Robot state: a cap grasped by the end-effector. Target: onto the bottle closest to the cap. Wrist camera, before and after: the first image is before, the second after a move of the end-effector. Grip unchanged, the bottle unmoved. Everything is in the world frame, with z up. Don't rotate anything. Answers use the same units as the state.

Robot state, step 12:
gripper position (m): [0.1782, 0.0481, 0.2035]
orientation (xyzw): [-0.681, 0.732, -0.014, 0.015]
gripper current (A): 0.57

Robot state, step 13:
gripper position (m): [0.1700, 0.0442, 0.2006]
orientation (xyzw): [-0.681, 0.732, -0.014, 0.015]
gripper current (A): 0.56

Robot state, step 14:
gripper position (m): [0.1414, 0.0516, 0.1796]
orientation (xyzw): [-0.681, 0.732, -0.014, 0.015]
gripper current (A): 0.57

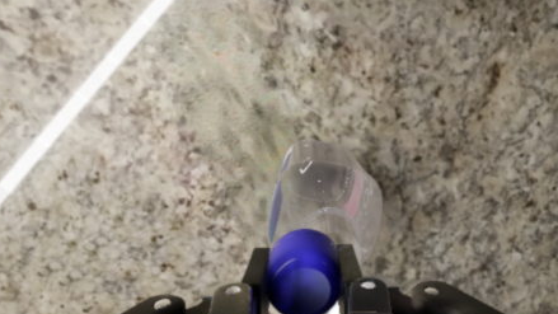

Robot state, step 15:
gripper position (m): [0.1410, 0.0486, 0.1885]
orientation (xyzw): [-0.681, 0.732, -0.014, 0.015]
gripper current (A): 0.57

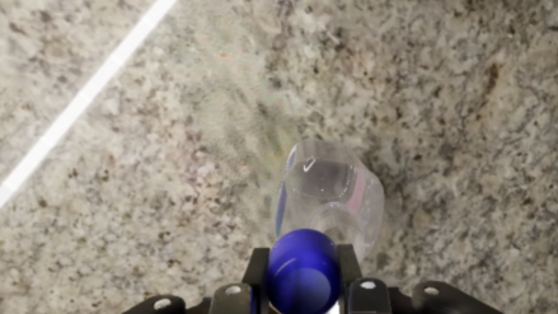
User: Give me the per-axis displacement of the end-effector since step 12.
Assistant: [-0.0372, 0.0005, -0.0150]
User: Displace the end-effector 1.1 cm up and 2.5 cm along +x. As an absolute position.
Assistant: [0.1660, 0.0486, 0.1995]
